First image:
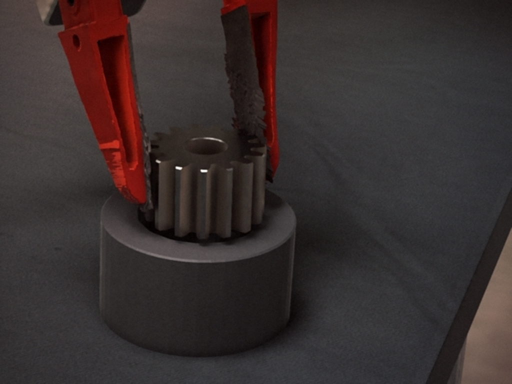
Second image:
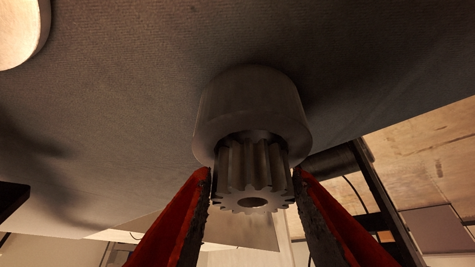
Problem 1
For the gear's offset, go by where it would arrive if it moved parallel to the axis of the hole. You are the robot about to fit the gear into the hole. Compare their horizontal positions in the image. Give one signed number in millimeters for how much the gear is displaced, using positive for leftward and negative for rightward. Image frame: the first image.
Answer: -1.6 mm

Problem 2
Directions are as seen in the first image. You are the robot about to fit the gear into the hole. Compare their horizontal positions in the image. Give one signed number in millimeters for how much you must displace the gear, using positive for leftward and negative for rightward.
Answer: +1.6 mm

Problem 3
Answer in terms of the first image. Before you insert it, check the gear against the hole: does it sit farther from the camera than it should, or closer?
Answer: Closer

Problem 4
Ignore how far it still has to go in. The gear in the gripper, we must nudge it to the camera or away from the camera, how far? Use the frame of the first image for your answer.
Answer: Away from the camera, 3.0 mm.

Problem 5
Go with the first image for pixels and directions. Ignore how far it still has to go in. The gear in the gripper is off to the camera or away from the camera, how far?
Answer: To the camera, 3.0 mm.
